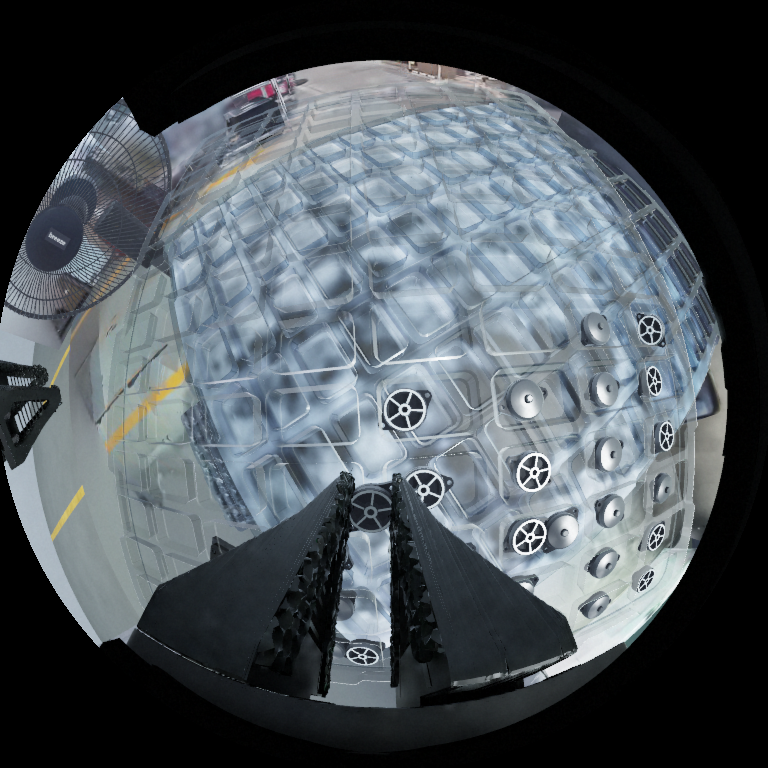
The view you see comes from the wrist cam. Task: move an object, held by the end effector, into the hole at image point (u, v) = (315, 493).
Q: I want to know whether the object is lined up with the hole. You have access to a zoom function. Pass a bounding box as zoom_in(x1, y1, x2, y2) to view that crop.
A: zoom_in(240, 300, 560, 620)
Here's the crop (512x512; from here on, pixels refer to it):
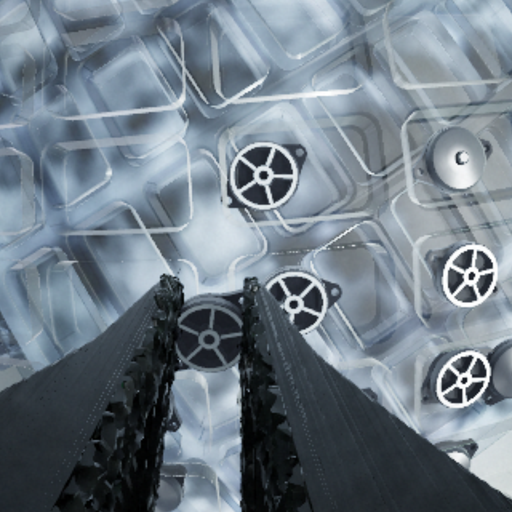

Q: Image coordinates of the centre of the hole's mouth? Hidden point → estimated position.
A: [120, 309]

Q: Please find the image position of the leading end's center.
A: [210, 329]

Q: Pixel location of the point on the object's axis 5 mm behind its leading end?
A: [209, 337]

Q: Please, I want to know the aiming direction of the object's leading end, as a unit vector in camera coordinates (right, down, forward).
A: [0.01, 0.08, 1.00]

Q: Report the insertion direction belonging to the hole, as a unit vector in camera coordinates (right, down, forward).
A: [0.09, 0.17, 0.98]

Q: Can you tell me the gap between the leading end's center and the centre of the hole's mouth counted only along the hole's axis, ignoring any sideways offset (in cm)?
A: 0.51 cm

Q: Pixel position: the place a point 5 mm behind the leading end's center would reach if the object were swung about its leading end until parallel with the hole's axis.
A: [207, 335]

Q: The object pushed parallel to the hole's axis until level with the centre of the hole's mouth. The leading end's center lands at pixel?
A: [213, 323]

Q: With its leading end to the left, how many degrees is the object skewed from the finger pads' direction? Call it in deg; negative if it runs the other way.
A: -1

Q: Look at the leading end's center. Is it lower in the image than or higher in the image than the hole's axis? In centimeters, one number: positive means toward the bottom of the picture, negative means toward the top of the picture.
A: 0.24

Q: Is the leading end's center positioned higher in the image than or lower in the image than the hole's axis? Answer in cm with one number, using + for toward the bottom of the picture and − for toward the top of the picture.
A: 0.24

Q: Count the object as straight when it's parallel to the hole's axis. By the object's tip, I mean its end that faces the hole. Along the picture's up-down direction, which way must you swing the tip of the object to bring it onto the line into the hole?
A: Downward

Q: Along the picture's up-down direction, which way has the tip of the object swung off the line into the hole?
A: Upward

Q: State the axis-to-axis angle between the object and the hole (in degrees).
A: 7°

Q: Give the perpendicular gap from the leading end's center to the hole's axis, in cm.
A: 2.49 cm
